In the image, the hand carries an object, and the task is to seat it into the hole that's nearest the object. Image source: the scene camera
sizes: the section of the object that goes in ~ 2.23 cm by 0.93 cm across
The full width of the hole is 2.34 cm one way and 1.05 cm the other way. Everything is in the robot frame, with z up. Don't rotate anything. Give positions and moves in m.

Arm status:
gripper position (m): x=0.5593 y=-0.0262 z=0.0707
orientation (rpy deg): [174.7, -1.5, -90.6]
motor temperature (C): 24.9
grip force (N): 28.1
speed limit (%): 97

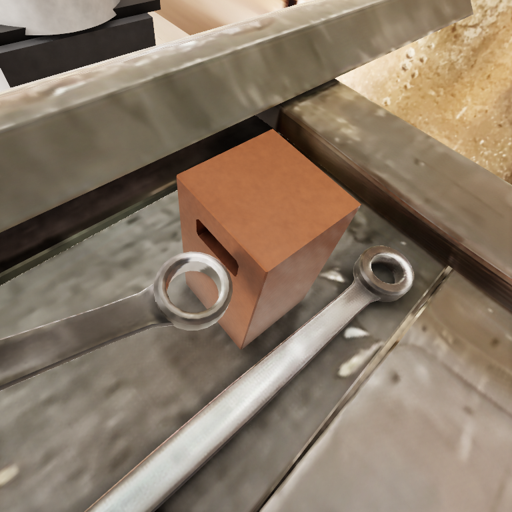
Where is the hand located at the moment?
x=0.5593 y=-0.0262 z=0.0707
